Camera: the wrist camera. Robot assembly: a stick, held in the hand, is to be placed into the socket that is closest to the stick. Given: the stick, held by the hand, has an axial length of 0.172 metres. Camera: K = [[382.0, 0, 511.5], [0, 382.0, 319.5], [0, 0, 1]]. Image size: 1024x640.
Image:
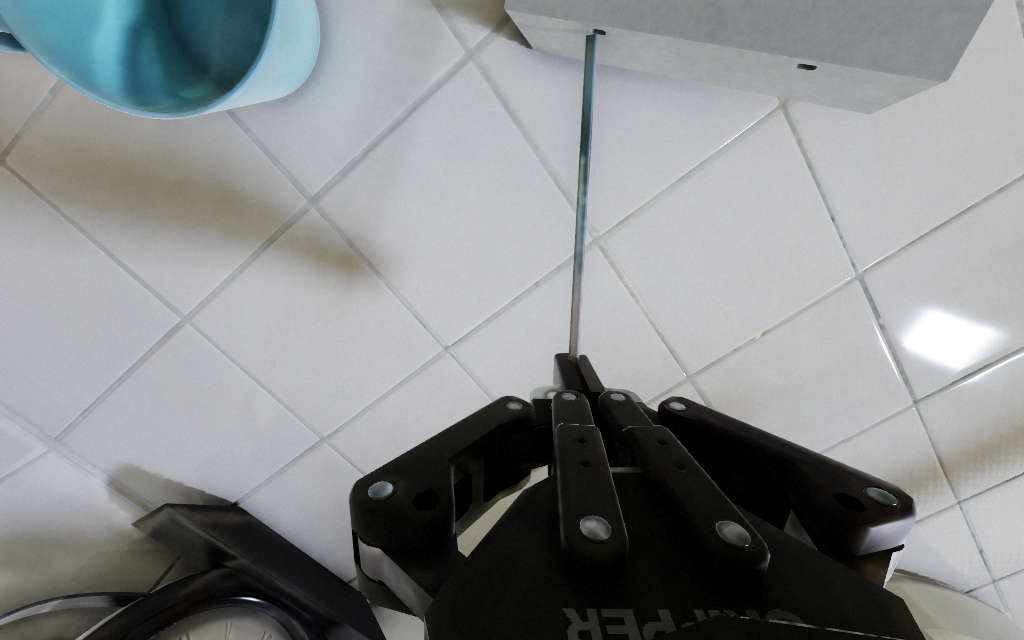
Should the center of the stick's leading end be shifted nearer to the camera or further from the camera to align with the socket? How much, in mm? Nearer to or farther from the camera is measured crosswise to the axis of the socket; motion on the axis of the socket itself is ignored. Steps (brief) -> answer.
Leading end at (591, 36), socket at (597, 31)
Gap along the axis ≈ 1.3 mm
Pushed straight in, it lands at (592, 32)
Its miss has a component of 2.0 px further from the camera
Scale that way ≈ 1.03 px/mm
Offset = 2.0 / 1.03 = 1.9 mm
So: 1.9 mm nearer
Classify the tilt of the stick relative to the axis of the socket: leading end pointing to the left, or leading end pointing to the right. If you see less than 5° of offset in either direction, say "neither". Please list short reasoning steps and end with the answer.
Leading end at (591, 36)
50 mm back along its center line: (584, 173)
If it were straight, that would be at (554, 173)
The difference has a component of 28.0 px to the right
At about 2.44 px/mm, that's 28.0 / 2.44 = 11.5 mm
Its tail end leans asin(11.5 / 50) = 13° that way, so its leading end points to the left
So: left
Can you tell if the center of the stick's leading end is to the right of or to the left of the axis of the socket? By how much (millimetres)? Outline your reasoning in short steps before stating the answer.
Leading end at (591, 36), socket at (597, 31)
Gap along the axis ≈ 1.3 mm
Pushed straight in, it lands at (592, 32)
Its miss has a component of 4.7 px to the left
Scale that way ≈ 2.66 px/mm
Offset = 4.7 / 2.66 = 1.8 mm
So: 1.8 mm left
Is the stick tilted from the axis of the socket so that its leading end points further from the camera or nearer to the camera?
further
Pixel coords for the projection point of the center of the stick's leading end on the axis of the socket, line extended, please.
(596, 35)
